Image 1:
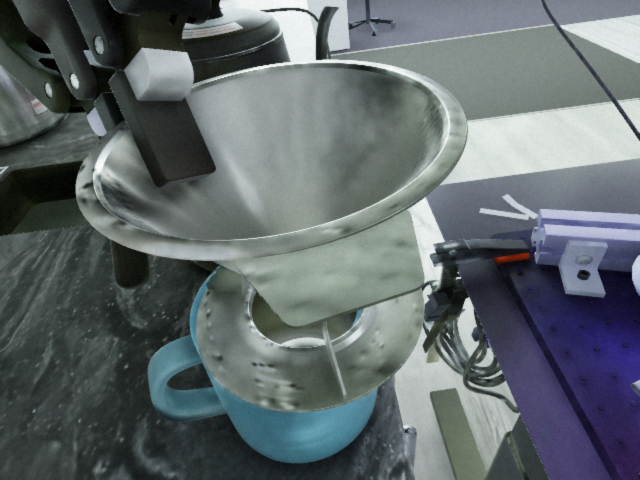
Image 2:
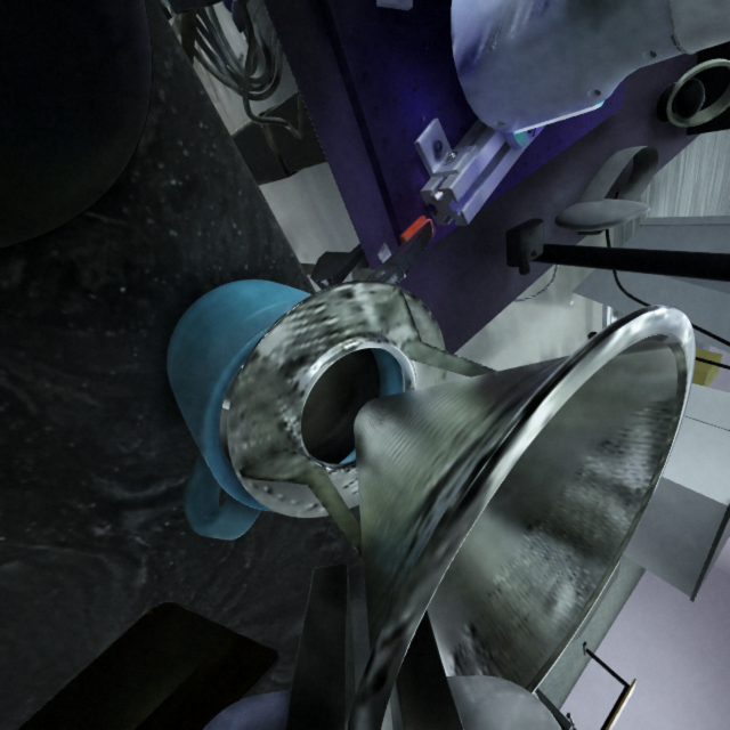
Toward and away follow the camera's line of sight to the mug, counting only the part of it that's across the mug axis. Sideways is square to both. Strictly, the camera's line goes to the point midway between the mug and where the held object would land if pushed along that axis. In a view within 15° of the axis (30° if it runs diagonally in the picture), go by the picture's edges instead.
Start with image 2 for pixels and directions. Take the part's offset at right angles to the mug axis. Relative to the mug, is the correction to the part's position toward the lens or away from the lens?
Toward the lens

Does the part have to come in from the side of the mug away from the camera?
Yes

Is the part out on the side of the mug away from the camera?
Yes

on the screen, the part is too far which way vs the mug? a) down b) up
b
